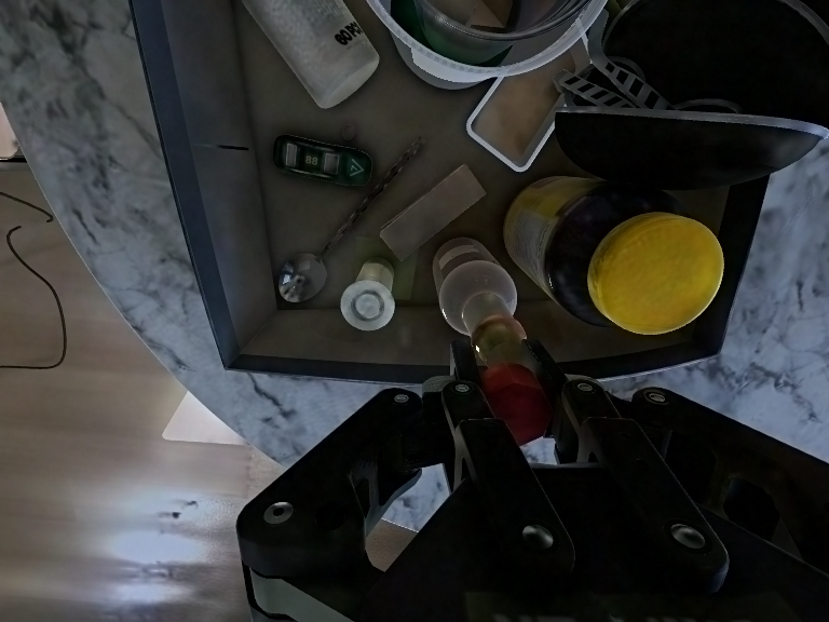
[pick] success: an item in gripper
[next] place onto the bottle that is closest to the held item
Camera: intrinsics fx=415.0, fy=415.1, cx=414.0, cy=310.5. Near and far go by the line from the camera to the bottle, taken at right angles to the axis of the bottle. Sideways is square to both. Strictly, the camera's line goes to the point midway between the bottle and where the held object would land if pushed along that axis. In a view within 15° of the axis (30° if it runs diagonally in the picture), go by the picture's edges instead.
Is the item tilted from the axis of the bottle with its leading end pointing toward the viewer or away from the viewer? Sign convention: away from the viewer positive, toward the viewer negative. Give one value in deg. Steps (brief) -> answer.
Leading end at (506, 392)
10 mm back along its center line: (512, 408)
If it were straight, that would be at (512, 408)
The difference has a component of 0.3 px toward the viewer
At about 2.6 px/mm, that's 0.3 / 2.6 = 0.1 mm
Its tail end leans asin(0.1 / 10) = 1° that way, so its leading end points away from the viewer
Answer: 1
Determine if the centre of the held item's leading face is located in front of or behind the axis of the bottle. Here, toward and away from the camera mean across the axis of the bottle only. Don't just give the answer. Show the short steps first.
Leading end at (506, 392), bottle at (507, 360)
Gap along the axis ≈ 34.4 mm
Pushed straight on, it lands at (488, 351)
Its miss has a component of 15.9 px toward the viewer
Scale that way ≈ 2.07 px/mm
Offset = 15.9 / 2.07 = 7.7 mm
Answer: In front
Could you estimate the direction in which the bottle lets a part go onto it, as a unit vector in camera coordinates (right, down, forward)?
[-0.01, -0.34, 0.94]
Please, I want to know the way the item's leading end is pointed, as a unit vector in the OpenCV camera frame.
[-0.01, -0.32, 0.95]
